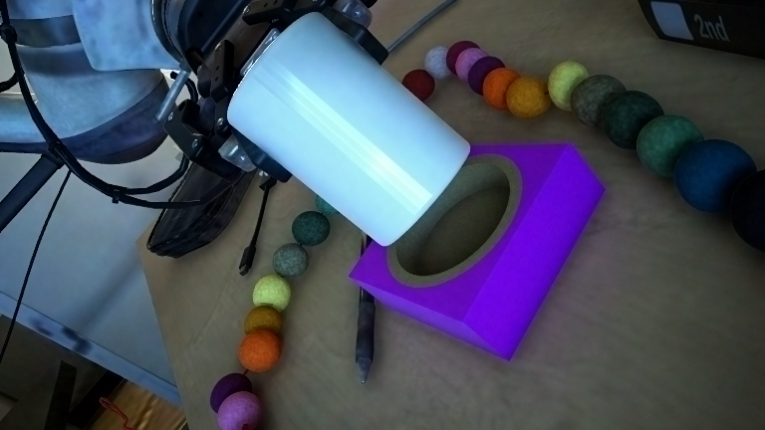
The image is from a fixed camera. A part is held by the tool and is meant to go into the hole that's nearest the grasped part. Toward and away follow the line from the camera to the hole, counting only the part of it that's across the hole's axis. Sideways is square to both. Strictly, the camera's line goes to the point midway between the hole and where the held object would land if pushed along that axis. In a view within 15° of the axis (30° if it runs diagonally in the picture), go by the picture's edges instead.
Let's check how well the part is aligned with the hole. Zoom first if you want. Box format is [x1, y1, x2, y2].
[170, 0, 580, 410]
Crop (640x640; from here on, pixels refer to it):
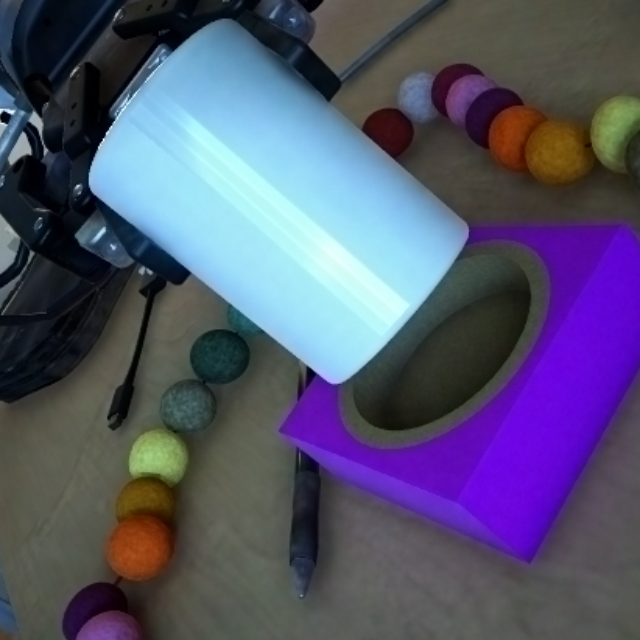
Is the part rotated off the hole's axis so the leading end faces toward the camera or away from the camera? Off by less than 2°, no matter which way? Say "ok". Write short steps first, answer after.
If it were straight, the part would be seen about 60° from end-on
It's seen about 83° from end-on
Its upper end leans 83 - 60 = 23° away from the camera, so its leading end points toward the camera
Final answer: toward
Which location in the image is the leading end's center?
(401, 307)
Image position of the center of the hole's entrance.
(436, 338)
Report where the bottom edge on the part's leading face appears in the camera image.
(334, 385)
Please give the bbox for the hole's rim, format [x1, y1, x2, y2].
[352, 254, 530, 430]
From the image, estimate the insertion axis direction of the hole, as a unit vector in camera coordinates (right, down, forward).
[0.65, 0.59, 0.47]
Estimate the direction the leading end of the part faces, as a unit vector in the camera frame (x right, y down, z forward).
[0.76, 0.64, 0.08]
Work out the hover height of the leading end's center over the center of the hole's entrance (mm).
16.2 mm
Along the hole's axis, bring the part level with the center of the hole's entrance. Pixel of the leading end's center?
(433, 339)
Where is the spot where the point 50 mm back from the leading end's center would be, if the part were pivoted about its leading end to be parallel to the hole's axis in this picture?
(290, 198)
